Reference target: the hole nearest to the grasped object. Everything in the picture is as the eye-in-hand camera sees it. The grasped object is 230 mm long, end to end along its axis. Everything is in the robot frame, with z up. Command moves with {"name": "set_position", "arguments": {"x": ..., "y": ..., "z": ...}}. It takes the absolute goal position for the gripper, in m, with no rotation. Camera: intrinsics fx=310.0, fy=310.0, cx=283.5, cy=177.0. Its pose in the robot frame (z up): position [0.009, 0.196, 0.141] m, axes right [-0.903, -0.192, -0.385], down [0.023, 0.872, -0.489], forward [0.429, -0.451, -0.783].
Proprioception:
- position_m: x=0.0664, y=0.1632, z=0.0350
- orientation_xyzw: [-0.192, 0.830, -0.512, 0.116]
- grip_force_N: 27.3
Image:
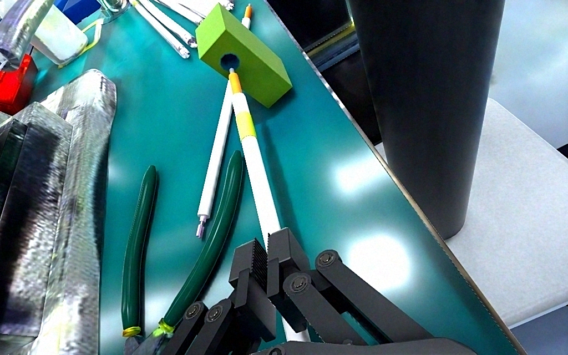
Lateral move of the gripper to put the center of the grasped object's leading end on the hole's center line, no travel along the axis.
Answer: {"name": "set_position", "arguments": {"x": 0.0652, "y": 0.1626, "z": 0.0386}}
